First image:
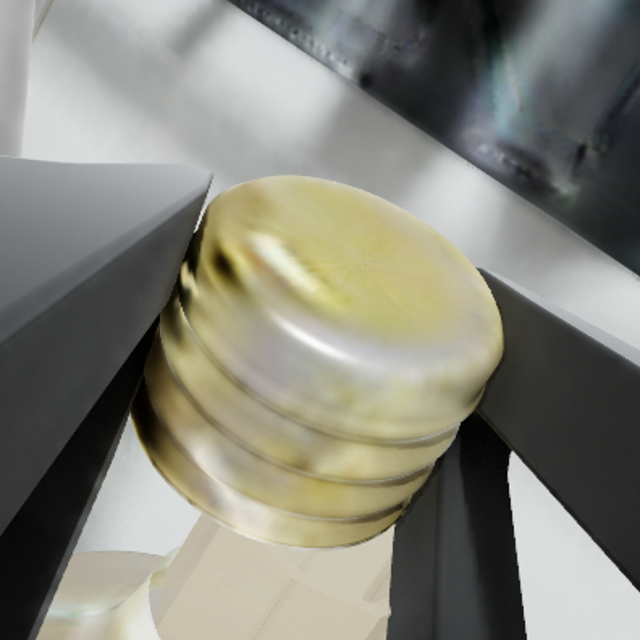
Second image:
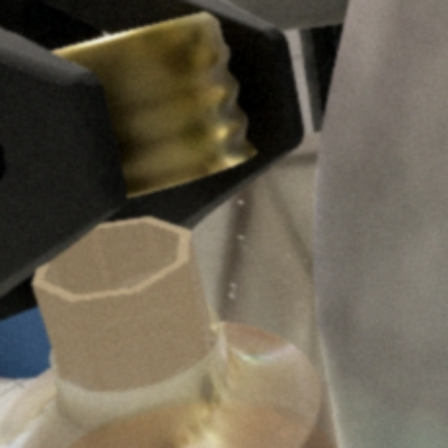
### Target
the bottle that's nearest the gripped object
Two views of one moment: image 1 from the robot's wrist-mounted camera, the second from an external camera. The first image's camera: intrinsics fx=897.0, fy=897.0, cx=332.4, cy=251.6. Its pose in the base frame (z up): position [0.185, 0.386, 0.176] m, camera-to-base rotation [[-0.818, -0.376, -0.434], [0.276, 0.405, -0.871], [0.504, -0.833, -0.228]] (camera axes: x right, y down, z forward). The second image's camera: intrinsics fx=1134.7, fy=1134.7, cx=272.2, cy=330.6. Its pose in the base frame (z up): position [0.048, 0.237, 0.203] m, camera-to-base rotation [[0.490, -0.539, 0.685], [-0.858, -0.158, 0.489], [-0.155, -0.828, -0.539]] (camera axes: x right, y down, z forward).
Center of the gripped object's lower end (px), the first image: [278, 421]
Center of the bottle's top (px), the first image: [328, 525]
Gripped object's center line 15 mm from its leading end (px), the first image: [345, 289]
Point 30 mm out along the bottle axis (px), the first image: [511, 248]
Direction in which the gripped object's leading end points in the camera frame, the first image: [-0.38, 0.78, 0.50]
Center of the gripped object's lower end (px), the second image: [156, 177]
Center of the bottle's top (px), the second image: [113, 256]
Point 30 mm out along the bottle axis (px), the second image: [50, 23]
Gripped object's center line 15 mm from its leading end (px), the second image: [123, 59]
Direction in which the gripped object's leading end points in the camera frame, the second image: [0.24, 0.93, 0.26]
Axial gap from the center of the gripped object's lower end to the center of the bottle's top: 7 mm
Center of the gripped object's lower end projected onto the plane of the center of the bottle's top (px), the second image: [167, 225]
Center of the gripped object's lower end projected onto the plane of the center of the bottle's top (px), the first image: [240, 483]
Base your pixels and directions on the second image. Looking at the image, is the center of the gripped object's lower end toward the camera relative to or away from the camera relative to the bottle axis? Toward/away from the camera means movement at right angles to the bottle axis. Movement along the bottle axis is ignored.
Away
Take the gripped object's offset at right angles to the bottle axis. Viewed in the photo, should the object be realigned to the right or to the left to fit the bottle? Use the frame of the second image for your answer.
Left
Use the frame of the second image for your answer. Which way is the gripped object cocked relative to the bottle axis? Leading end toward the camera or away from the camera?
Toward
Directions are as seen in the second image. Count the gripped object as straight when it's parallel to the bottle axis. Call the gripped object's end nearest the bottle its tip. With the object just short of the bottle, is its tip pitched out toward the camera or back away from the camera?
Out toward the camera
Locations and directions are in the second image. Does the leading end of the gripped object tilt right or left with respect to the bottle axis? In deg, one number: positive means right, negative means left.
2
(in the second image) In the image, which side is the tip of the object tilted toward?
Right
